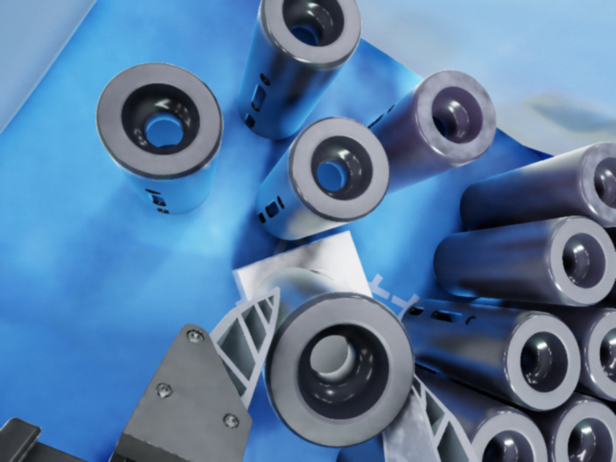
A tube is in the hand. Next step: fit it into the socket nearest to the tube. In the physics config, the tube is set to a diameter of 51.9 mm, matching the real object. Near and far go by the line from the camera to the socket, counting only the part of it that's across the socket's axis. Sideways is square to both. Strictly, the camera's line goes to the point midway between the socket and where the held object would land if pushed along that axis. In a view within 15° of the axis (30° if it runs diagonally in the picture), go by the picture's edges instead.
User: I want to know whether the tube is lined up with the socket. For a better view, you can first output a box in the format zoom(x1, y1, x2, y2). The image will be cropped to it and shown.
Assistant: zoom(170, 142, 490, 462)
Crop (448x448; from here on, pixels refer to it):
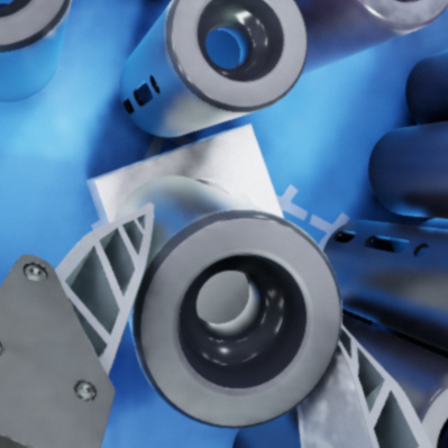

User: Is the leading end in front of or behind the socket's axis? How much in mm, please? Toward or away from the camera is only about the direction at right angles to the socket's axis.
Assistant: In front, 18.7 mm

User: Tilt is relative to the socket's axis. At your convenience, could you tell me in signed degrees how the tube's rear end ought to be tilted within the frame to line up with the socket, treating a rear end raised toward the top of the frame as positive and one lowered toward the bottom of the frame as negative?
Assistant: +6.4°

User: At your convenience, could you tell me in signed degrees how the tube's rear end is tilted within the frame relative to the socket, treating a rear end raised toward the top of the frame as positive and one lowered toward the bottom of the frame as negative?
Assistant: -6.4°

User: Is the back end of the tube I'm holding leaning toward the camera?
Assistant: Yes.

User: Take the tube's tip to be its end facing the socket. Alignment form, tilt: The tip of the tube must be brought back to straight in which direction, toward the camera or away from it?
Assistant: The tip must be brought back 2.8° toward the camera.

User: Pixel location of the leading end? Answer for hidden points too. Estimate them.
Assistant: (171, 235)

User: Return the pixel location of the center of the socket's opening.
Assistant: (207, 240)

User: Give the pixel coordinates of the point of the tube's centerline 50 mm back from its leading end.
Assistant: (193, 262)

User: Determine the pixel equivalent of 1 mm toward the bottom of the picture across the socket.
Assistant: 2.2

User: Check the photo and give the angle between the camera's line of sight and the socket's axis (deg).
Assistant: 18.1°

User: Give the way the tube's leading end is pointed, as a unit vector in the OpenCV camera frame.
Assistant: [-0.19, 0.01, 0.98]

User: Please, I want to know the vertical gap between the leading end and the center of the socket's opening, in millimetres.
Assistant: 8.4 mm

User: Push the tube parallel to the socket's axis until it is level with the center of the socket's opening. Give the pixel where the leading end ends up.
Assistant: (167, 233)

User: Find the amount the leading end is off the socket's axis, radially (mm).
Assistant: 19.0 mm
